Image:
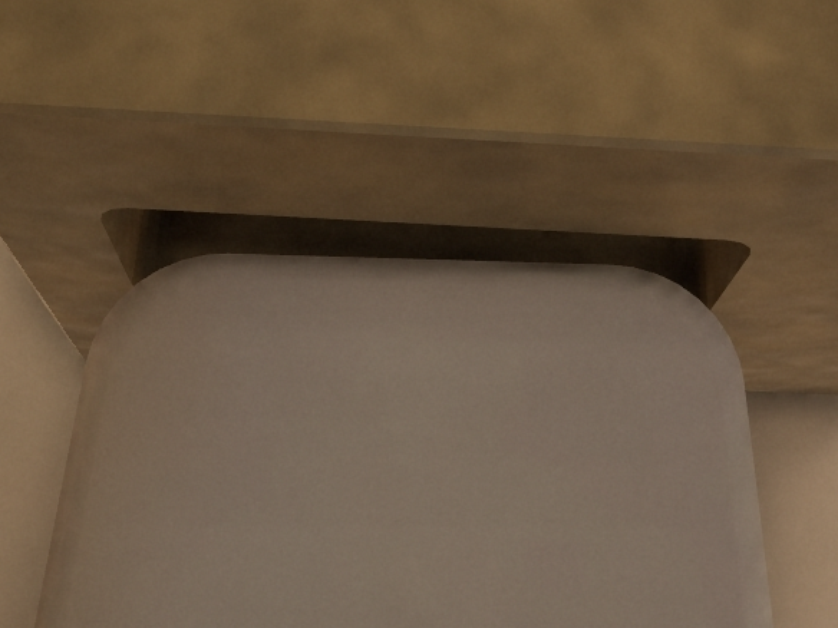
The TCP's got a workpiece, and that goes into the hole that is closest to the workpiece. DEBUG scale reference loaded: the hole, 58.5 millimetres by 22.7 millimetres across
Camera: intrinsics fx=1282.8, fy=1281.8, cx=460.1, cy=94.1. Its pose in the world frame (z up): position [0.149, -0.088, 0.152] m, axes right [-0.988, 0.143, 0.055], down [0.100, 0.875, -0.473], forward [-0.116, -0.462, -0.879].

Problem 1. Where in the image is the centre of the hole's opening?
[425, 269]
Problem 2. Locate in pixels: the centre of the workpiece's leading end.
[420, 298]
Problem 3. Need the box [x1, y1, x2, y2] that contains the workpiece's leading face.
[164, 241, 676, 348]
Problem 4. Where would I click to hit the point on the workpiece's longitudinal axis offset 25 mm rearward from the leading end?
[410, 572]
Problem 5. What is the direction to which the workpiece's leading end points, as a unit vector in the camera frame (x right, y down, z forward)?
[0.02, -0.82, 0.58]
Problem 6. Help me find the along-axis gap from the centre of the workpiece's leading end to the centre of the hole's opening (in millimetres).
3 mm
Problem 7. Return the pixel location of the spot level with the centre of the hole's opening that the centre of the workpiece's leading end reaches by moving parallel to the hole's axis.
[422, 267]
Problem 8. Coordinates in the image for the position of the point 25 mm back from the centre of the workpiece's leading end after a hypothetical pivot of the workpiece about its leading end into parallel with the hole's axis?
[406, 579]
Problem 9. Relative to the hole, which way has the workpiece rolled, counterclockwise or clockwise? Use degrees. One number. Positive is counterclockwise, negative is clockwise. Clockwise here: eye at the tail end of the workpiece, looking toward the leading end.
1.6
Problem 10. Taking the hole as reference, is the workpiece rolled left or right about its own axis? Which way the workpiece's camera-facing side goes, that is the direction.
left
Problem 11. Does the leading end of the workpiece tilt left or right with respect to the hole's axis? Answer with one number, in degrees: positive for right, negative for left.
-0.7
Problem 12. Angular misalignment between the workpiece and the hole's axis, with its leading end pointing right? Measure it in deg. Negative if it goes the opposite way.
-0.7
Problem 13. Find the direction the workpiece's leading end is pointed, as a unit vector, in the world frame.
[-0.16, -0.98, -0.12]
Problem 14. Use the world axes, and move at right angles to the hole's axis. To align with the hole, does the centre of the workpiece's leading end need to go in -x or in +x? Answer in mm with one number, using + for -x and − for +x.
0
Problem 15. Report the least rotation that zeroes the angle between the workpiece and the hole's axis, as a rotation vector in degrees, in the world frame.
[-7, 1, -1]
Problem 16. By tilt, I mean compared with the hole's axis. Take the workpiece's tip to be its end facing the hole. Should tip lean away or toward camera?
toward
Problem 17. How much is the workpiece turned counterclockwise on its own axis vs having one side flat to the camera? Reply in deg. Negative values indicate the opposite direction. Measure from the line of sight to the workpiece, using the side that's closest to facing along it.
0.4
